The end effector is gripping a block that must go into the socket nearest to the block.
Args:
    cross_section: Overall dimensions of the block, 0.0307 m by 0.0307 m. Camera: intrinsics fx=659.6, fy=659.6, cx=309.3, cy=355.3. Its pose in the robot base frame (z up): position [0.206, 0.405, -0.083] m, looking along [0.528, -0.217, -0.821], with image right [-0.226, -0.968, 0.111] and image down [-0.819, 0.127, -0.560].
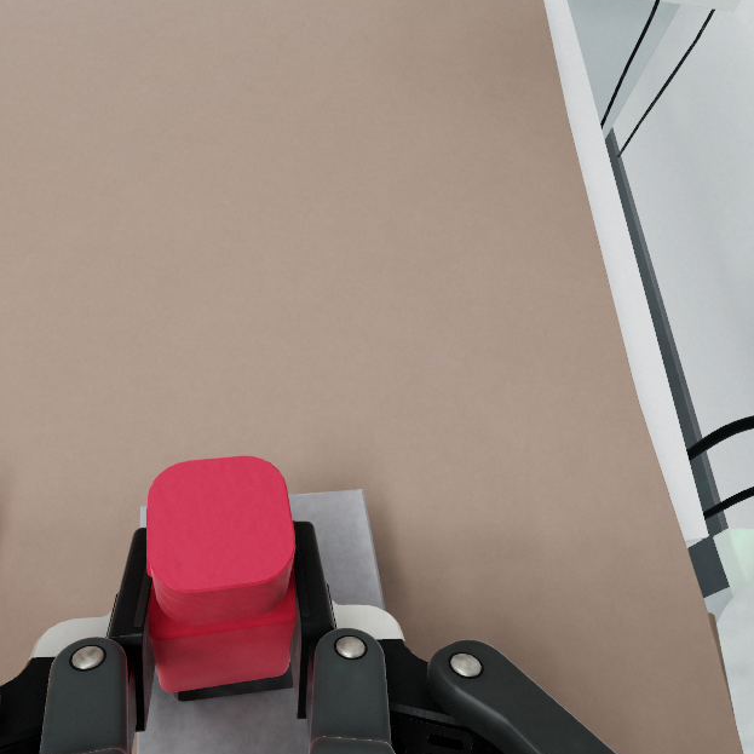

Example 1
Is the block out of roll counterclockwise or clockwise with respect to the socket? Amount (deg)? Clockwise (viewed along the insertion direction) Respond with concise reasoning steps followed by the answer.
Across its bottom, its midline runs from [158, 627] to [281, 610]
Matched to the socket, that would run from [158, 625] to [281, 612]
So it's rolled about 2° counterclockwise
=> counterclockwise, 2°
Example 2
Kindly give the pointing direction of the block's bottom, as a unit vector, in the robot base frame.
[-0.10, 0.01, -0.99]
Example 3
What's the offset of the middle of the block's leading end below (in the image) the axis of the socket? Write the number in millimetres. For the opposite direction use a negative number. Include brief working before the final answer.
Bottom at [220, 618], socket at [237, 622]
Gap along the axis ≈ 3.4 mm
Pushed straight in, it lands at [220, 621]
Its miss has a component of 0.2 px up in the image
Scale that way ≈ 4.16 px/mm
Offset = 0.2 / 4.16 = 0.0 mm
=> 0.0
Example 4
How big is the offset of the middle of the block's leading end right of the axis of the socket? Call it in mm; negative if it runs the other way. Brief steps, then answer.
Bottom at [220, 618], socket at [237, 622]
Gap along the axis ≈ 3.4 mm
Pushed straight in, it lands at [220, 621]
Its miss has a component of 16.1 px left
Scale that way ≈ 3.96 px/mm
Offset = 16.1 / 3.96 = 4.1 mm
=> -4.1
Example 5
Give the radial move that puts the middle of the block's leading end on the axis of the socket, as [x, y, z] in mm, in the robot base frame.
[-1.0, -4.0, 0.0]
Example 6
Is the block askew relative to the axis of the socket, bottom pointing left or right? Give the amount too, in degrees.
0°
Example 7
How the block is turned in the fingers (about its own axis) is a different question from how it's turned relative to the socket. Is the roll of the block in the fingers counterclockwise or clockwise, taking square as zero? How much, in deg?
counterclockwise, 6°
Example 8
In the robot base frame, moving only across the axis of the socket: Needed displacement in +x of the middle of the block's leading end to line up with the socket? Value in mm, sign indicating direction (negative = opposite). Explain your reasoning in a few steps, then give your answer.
Move right ≈ 4.1 mm, along [-0.23, -0.97, 0.00]
Move down in the image ≈ 0.0 mm, along [-0.97, 0.23, 0.00]
x: 4.1 × -0.23 + 0.0 × -0.97 = -0.9 mm
=> -0.9
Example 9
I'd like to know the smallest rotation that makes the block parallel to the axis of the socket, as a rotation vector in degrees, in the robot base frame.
[-1, -6, 0]
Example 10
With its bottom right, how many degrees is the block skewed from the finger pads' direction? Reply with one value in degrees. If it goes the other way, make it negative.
0
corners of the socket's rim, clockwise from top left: [170, 563], [293, 552], [309, 685], [171, 703]
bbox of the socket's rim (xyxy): [170, 552, 309, 703]
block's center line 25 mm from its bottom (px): [220, 580]
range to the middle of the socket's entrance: 18.2 cm
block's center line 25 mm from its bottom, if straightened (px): [221, 592]
